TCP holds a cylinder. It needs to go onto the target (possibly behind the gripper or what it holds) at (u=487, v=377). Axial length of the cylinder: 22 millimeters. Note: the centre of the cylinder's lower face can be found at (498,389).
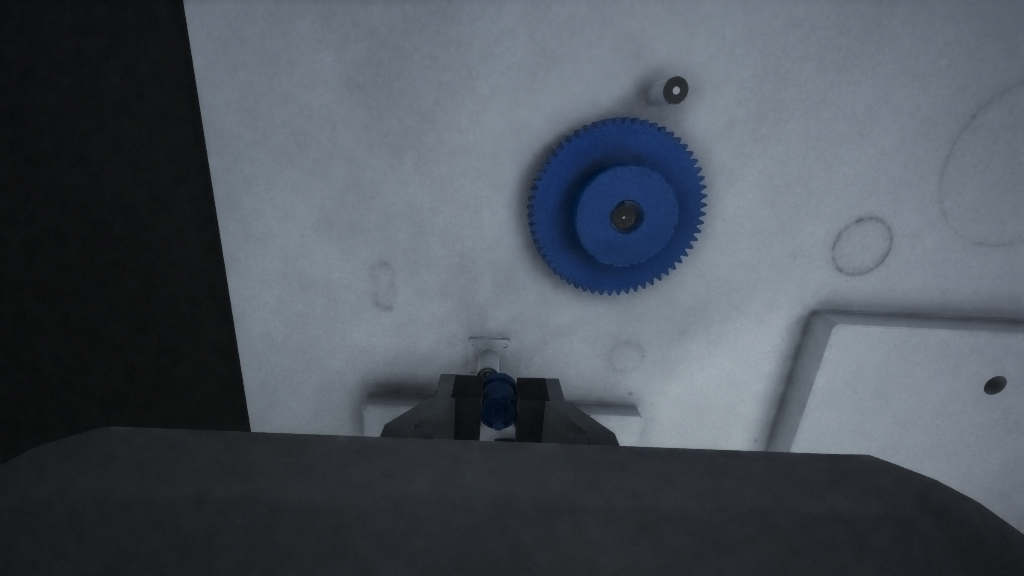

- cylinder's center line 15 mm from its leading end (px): (498,413)
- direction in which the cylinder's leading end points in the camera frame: [-0.03, -0.31, 0.95]
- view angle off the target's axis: 31°
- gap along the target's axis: 4.8 mm
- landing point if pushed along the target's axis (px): (498,382)
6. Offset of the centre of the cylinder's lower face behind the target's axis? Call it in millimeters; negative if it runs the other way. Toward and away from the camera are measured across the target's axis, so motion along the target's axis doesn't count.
+1.9
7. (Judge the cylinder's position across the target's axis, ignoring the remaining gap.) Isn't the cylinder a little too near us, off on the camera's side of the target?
No
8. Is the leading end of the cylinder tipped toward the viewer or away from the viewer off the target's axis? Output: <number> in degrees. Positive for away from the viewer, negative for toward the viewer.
+1
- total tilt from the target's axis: 1°
